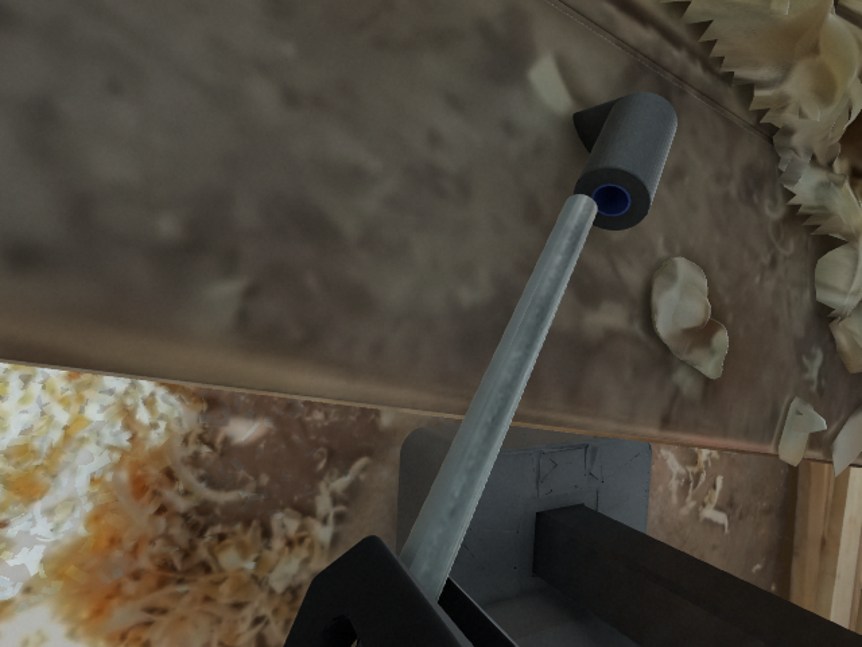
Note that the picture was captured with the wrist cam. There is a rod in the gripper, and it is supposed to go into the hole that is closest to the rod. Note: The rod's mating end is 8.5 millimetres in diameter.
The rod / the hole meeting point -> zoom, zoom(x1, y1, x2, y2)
zoom(500, 70, 700, 270)
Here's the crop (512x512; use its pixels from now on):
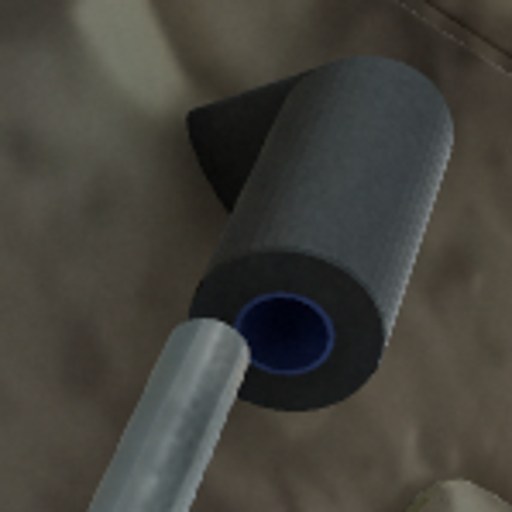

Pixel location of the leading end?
[209, 347]

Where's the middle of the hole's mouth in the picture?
[283, 334]

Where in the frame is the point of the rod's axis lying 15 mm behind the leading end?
[168, 442]

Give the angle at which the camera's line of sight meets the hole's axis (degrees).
37.4

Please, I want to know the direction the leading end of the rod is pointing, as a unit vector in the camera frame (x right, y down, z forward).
[0.41, -0.72, 0.56]

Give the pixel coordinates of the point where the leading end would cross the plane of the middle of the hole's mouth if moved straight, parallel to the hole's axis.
[240, 277]

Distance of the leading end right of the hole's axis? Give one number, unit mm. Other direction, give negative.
-6.5

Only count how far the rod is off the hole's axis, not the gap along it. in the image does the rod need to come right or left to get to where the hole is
right

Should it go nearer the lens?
No

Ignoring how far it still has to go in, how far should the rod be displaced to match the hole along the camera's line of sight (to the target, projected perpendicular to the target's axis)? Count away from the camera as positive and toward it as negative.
+5.1 mm
